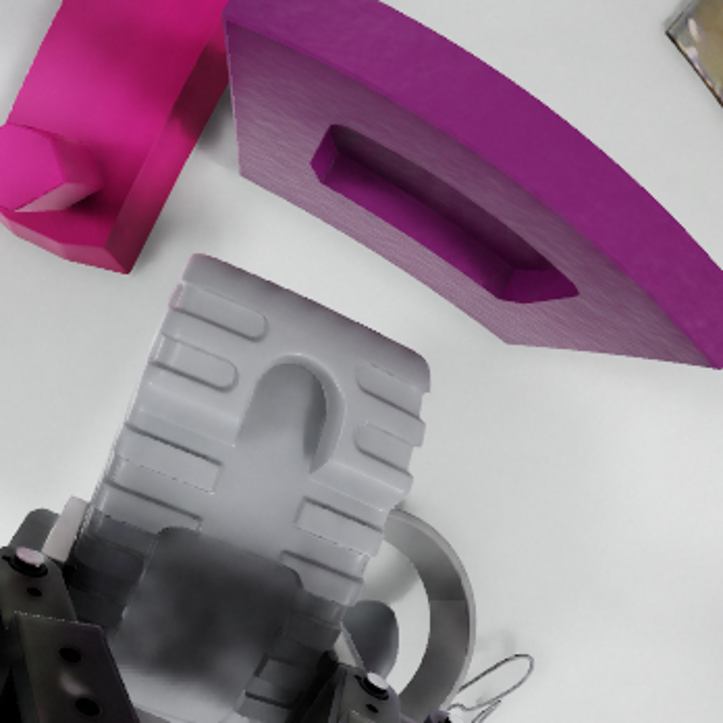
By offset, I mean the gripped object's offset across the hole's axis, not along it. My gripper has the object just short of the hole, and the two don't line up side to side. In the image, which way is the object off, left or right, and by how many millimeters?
Left, 15.9 mm
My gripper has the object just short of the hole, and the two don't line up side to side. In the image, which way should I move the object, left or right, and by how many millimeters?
Right, 15.9 mm
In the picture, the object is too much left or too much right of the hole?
Too much left
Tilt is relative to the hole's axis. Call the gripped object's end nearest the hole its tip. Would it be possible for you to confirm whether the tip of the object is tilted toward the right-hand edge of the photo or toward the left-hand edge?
It is tilted toward the left-hand edge.
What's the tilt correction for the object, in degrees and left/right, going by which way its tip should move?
7° right
